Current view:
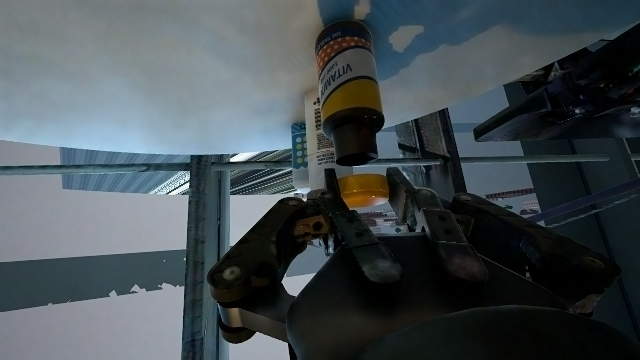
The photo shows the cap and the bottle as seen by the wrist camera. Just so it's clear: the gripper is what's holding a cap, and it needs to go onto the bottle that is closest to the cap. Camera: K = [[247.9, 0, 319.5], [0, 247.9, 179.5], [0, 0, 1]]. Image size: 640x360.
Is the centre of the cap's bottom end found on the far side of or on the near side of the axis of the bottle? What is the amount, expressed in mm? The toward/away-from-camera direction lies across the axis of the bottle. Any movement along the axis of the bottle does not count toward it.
Hard to tell from this view: somewhere between 9 mm to the near side and 2 mm to the far side. I'd look again from closer, or from another side.
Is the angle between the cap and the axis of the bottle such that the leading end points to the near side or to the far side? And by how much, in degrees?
2 deg to the far side
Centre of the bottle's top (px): x=356, y=160
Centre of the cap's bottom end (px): x=358, y=182
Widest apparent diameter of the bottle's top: 44 px
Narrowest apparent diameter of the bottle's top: 13 px
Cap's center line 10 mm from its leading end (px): x=360, y=195
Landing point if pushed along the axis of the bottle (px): x=356, y=159
